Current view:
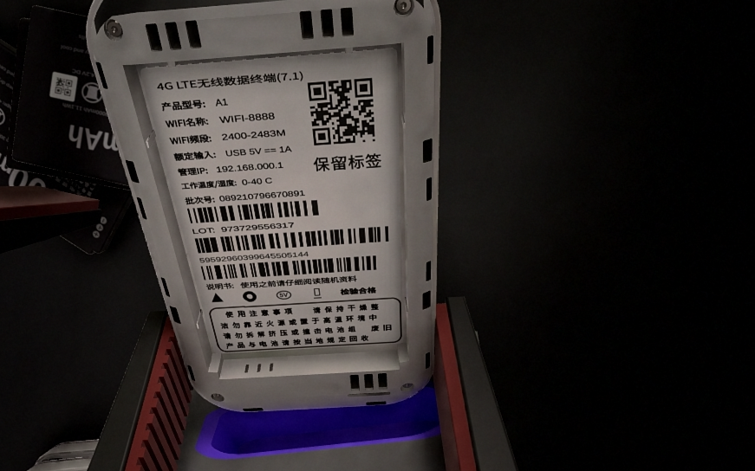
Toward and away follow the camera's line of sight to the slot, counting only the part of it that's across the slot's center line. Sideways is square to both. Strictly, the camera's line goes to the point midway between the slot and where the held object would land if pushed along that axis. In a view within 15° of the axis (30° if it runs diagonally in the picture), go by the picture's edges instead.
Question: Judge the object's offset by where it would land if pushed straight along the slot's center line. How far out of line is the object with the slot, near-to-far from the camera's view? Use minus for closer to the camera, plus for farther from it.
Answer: +5.0 mm
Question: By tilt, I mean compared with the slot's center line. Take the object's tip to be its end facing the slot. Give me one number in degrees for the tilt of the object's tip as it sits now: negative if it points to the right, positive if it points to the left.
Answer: +11°
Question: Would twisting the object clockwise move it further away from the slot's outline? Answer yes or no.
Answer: No
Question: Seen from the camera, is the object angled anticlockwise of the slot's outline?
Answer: Yes
